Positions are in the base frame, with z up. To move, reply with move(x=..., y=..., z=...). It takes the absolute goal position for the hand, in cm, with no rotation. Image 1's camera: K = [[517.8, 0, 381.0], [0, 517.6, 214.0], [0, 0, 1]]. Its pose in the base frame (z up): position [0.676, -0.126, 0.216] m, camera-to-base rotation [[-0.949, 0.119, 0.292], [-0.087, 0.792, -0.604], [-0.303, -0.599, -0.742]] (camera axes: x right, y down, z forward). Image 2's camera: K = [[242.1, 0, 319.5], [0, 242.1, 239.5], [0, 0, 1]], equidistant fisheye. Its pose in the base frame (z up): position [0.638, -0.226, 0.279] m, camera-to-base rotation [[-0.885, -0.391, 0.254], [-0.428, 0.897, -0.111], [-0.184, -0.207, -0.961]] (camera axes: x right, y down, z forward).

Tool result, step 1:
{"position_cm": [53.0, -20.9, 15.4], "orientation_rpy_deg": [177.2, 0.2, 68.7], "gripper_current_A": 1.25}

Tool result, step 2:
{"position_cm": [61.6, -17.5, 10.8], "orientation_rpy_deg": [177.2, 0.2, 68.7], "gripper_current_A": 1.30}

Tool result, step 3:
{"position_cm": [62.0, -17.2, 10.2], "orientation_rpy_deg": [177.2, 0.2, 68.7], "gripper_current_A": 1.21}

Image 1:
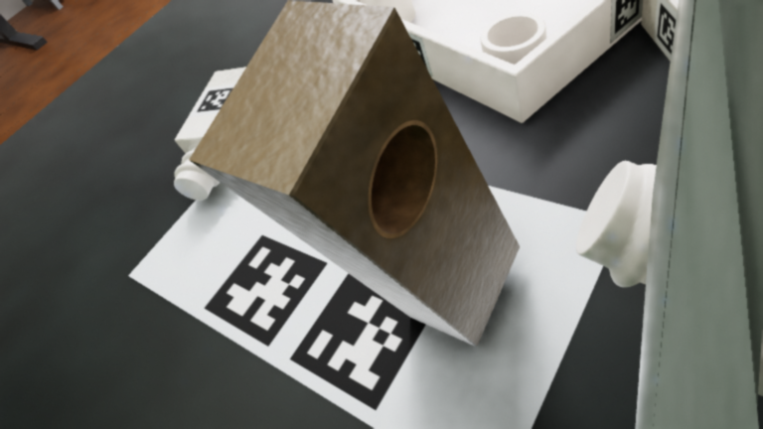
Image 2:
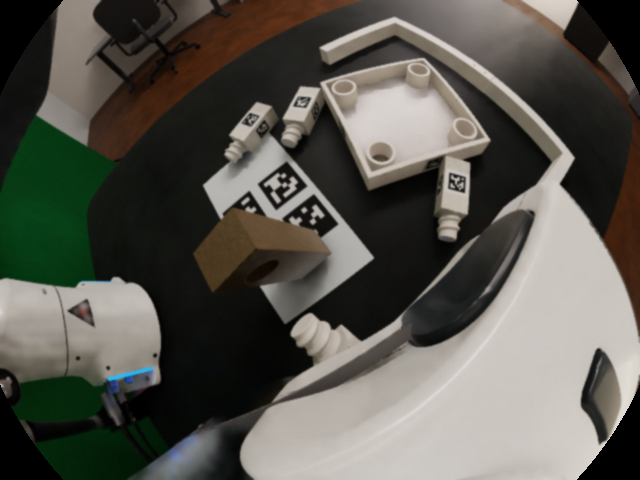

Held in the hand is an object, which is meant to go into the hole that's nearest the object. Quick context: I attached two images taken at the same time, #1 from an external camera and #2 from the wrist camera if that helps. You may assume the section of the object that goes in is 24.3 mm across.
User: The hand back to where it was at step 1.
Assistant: move(x=53.0, y=-20.9, z=15.4)
